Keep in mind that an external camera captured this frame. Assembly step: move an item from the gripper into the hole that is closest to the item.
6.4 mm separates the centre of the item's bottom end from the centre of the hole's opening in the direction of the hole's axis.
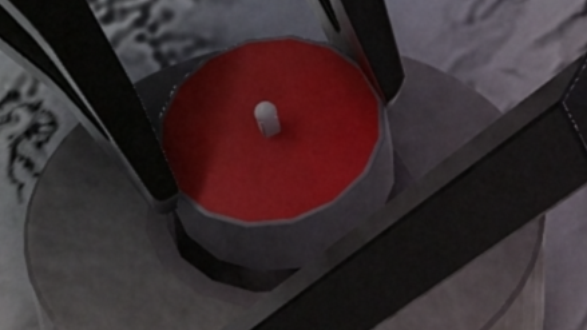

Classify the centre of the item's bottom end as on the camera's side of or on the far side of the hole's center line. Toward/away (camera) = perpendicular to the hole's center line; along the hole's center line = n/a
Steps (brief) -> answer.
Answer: Lower end at (282, 174), hole at (281, 208)
Gap along the axis ≈ 6.4 mm
Pushed straight in, it lands at (284, 201)
Its miss has a component of 6.7 px away from the camera
Scale that way ≈ 4.07 px/mm
Offset = 6.7 / 4.07 = 1.6 mm
Answer: far side

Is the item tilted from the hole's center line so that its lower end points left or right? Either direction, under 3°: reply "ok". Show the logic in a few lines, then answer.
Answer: Lower end at (282, 174)
20 mm back along its center line: (264, 107)
If it were straight, that would be at (273, 86)
The difference has a component of 10.8 px left
At about 6.13 px/mm, that's 10.8 / 6.13 = 1.8 mm
Its upper end leans asin(1.8 / 20) = 5° that way, so its lower end points right
Answer: right

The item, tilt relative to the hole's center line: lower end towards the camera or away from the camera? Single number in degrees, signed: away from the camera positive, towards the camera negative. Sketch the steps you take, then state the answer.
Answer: If it were straight, the item would be seen about 46° from end-on
It's seen about 34° from end-on
Its upper end leans 46 - 34 = 12° towards the camera, so its lower end points away from the camera
Answer: 12
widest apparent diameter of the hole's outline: 229 px
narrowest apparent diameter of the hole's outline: 160 px
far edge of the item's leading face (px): (270, 83)
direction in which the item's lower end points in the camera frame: [0.16, 0.53, 0.83]
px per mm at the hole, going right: 5.8
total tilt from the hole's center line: 13°
